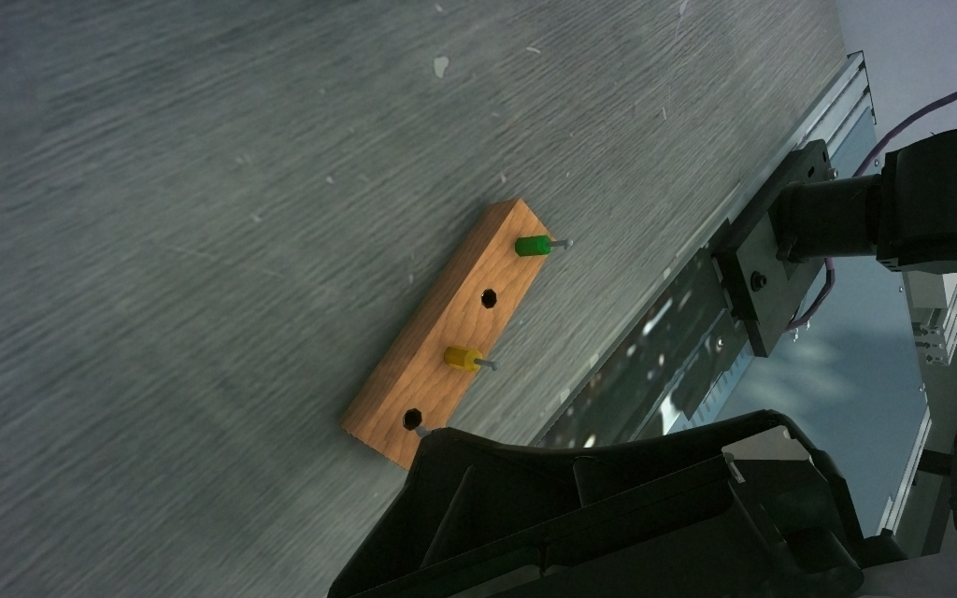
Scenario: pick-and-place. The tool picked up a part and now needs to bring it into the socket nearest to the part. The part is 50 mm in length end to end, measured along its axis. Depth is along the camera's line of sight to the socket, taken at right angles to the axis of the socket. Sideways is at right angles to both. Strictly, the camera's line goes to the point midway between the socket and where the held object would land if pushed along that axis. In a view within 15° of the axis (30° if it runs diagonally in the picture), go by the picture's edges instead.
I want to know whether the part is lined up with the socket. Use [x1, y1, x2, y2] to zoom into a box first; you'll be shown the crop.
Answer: [370, 370, 470, 470]
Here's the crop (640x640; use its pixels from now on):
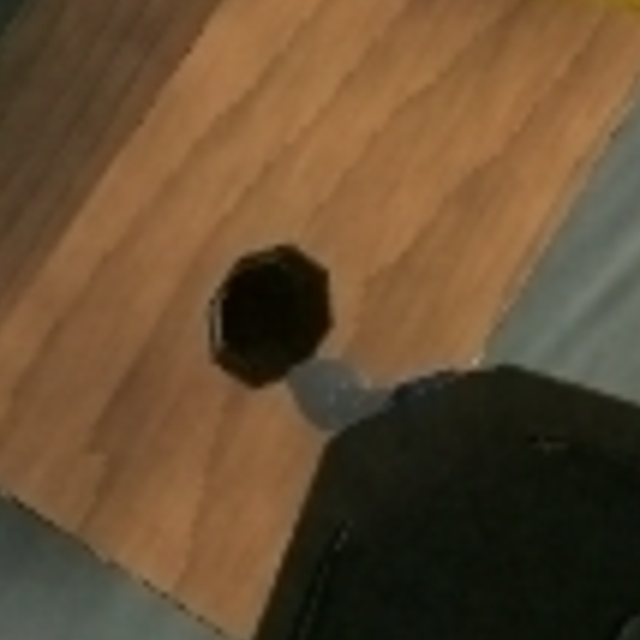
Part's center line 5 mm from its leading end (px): (334, 396)
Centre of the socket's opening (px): (270, 316)
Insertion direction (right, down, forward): [-0.58, -0.02, 0.81]
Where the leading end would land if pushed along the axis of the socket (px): (257, 356)
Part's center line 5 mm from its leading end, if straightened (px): (335, 395)
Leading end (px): (297, 376)
